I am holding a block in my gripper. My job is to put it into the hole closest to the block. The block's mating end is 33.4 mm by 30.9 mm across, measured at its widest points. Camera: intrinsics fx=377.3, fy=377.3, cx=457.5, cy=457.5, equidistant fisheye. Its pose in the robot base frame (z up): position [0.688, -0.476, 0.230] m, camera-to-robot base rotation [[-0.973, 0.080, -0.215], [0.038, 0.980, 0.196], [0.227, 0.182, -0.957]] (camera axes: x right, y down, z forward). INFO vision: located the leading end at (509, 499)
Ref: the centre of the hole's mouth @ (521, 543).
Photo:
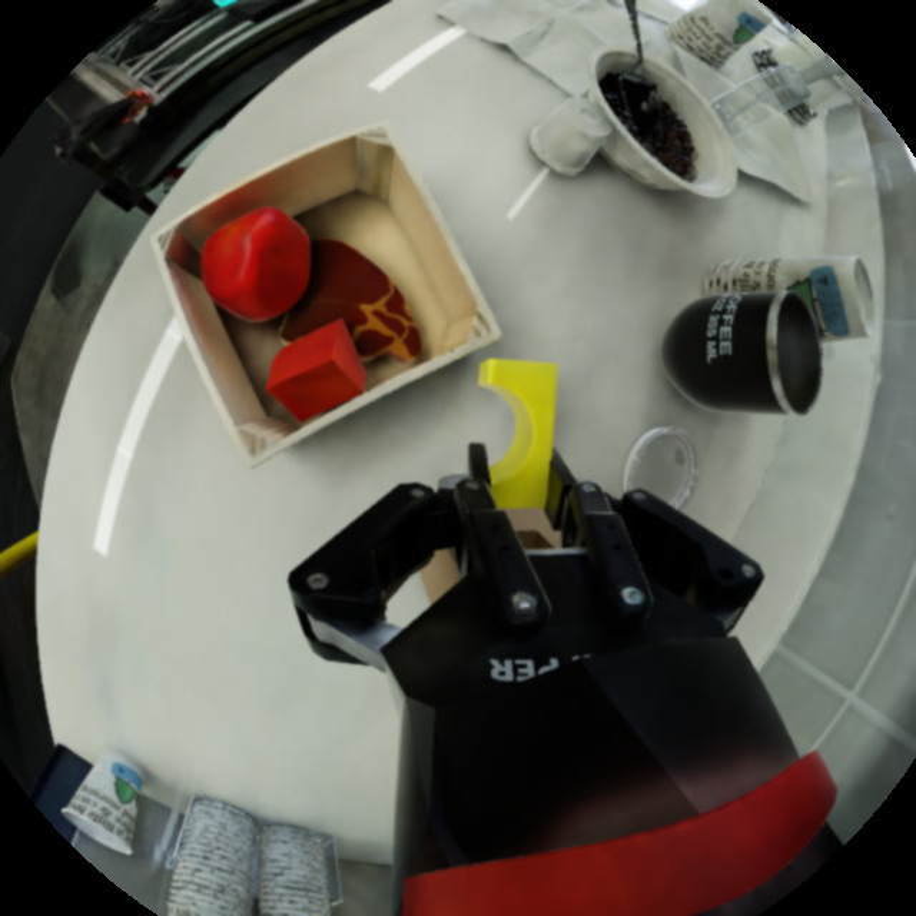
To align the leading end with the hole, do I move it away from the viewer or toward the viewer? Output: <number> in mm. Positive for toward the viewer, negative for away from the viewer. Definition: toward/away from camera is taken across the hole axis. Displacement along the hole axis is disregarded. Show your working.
Leading end at (509, 499), hole at (521, 543)
Gap along the axis ≈ 22.3 mm
Pushed straight in, it lands at (504, 543)
Its miss has a component of 1.8 px toward the viewer
Scale that way ≈ 0.78 px/mm
Offset = 1.8 / 0.78 = 2.3 mm
Final answer: -2.3

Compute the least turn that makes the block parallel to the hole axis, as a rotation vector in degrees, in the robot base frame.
[-1, 0, -1]

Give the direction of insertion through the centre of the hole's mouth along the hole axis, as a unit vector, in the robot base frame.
[0.11, 0.99, 0.00]

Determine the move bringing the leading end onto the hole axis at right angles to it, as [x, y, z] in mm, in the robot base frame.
[-8.5, 0.9, 1.2]

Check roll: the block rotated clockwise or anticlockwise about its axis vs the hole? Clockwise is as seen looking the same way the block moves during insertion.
clockwise

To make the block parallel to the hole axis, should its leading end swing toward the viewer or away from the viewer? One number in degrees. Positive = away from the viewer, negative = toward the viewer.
1

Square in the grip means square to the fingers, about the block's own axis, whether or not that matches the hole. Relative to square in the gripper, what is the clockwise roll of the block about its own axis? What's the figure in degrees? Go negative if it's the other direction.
-2

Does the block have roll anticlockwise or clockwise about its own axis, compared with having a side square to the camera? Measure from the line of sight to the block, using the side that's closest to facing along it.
anticlockwise
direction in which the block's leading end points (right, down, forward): [-0.05, 0.99, 0.15]
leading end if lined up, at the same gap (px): (527, 499)
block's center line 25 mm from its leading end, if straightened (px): (515, 445)
